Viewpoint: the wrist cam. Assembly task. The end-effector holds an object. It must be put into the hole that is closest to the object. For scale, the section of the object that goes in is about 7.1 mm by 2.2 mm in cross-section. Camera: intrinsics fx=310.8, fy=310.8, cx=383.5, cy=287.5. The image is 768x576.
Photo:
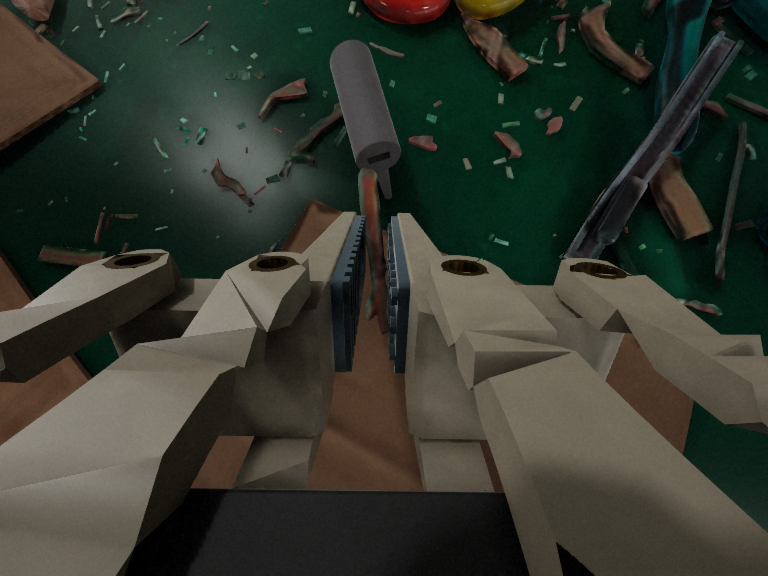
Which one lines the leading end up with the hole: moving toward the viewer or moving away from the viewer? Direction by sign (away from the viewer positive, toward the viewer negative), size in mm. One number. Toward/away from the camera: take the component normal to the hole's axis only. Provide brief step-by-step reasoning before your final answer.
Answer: Leading end at [366, 168], hole at [378, 158]
Gap along the axis ≈ 8.3 mm
Pushed straight in, it lands at [360, 148]
Its miss has a component of 14.6 px toward the viewer
Scale that way ≈ 1.77 px/mm
Offset = 14.6 / 1.77 = 8.2 mm
=> 8.2

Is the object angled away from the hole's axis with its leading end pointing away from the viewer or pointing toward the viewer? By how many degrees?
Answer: 10° toward

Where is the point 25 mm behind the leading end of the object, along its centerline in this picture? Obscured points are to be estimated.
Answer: [373, 238]

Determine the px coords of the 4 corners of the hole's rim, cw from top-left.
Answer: [366, 158], [389, 151], [390, 157], [368, 164]

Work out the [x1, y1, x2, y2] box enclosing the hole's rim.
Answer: [366, 151, 390, 164]

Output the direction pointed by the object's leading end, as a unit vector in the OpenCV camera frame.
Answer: [-0.11, -0.99, 0.05]
